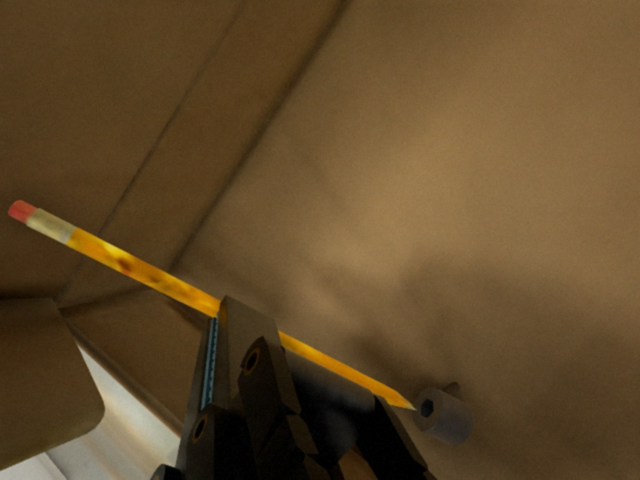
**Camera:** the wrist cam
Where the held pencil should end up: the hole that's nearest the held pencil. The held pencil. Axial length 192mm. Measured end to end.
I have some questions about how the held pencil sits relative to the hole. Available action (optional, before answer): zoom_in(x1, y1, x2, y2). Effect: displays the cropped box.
zoom_in(360, 360, 460, 460)
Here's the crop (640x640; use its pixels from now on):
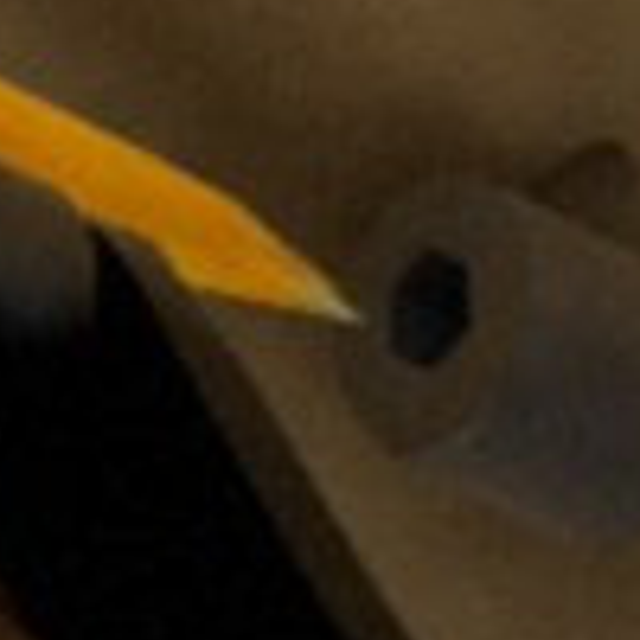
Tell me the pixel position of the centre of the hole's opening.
(429, 308)
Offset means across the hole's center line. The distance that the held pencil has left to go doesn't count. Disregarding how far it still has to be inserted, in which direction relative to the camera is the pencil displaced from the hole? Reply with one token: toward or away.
away
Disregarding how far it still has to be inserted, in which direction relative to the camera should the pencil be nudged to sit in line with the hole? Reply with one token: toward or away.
toward
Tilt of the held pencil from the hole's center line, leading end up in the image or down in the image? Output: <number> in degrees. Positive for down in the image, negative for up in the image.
0
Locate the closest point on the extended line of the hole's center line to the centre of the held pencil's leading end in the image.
(401, 294)
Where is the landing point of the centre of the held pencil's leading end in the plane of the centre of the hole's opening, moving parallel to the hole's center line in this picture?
(393, 332)
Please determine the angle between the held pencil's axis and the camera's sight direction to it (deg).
45°
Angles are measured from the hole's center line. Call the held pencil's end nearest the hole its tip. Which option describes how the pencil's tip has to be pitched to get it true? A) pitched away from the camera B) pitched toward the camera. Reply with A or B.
B
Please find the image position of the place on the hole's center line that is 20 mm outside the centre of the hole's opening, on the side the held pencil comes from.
(234, 209)
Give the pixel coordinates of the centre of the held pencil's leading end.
(365, 318)
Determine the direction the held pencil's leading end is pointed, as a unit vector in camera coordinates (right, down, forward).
[0.78, 0.51, 0.37]
